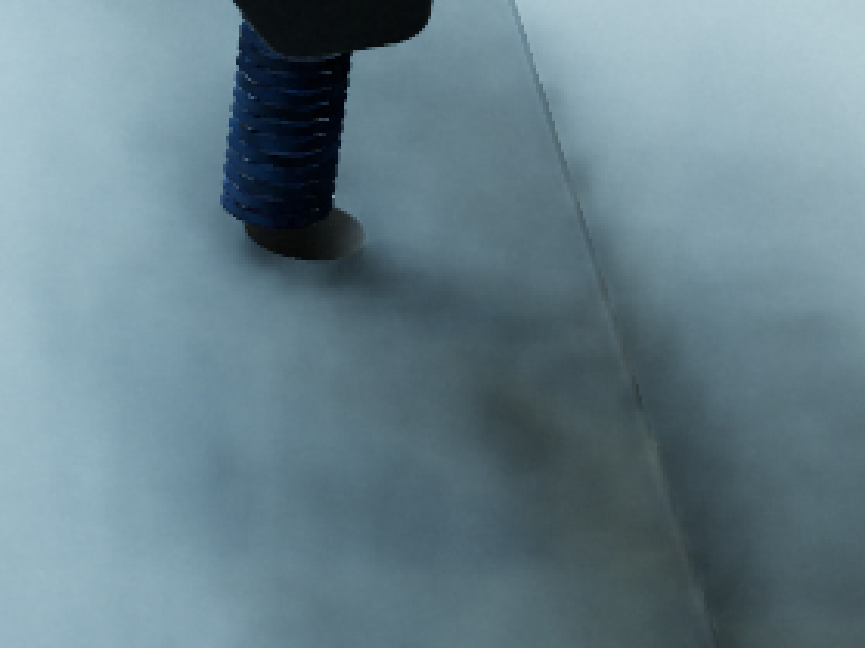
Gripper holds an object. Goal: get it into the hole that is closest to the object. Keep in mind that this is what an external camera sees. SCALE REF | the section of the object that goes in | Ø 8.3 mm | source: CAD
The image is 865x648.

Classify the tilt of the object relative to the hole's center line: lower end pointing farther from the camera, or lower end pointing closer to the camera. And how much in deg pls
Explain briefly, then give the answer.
If it were straight, the object would be seen about 60° from end-on
It's seen about 60° from end-on
Its top leans 60 - 60 = 0°
Answer: 0°
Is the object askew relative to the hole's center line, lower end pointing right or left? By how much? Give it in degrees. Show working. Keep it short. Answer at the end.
Lower end at (276, 203)
10 mm back along its center line: (291, 85)
If it were straight, that would be at (292, 85)
The difference has a component of 1.6 px left
At about 13.84 px/mm, that's 1.6 / 13.84 = 0.1 mm
Its top leans asin(0.1 / 10) = 1° that way, so its lower end points right
Answer: 1° right
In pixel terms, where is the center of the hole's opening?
(305, 227)
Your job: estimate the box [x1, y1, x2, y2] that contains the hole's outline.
[245, 197, 364, 259]
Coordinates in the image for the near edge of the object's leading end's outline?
(272, 231)
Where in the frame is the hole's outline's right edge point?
(364, 236)
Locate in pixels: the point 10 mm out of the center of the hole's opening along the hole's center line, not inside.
(321, 112)
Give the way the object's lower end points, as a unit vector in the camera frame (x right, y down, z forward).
[-0.18, 0.83, 0.53]
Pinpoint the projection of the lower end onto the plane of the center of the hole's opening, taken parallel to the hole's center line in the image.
(273, 230)
